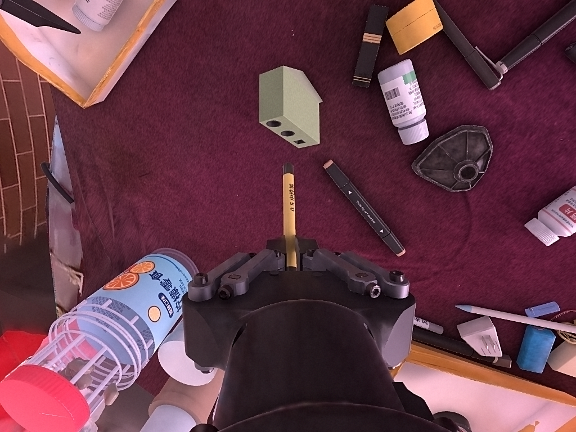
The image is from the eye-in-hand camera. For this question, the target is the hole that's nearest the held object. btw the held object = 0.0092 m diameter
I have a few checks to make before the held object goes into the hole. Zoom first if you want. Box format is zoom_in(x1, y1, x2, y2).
zoom_in(240, 100, 340, 200)
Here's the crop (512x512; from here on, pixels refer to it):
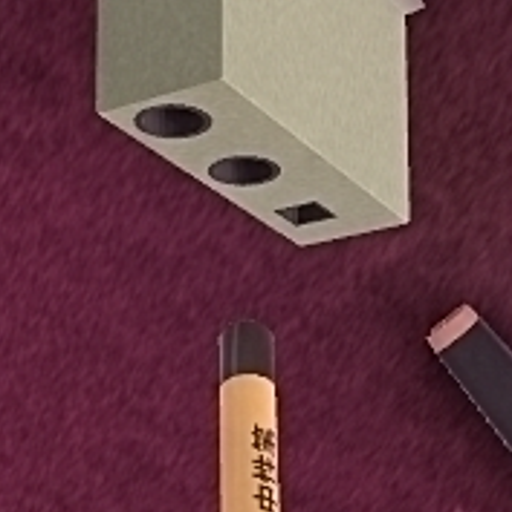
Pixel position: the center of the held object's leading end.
[246, 333]
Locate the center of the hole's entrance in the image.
[244, 171]
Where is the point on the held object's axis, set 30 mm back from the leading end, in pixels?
[249, 481]
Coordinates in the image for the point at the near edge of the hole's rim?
[244, 158]
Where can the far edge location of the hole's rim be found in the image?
[244, 183]
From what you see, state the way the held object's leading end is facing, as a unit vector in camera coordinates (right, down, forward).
[-0.02, -0.88, 0.47]
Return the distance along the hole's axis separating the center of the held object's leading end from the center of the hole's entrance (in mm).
31.9 mm
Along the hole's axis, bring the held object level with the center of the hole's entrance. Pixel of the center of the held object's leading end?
[245, 157]
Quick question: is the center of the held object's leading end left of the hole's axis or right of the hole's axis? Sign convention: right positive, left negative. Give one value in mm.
0.2
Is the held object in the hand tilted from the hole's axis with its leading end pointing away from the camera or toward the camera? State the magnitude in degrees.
Away, 20 degrees
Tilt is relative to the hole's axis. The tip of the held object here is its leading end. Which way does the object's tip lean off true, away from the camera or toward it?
Away
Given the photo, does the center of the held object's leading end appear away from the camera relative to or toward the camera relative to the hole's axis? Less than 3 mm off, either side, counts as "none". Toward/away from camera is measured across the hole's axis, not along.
Toward
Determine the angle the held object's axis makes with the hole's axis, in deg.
20 degrees
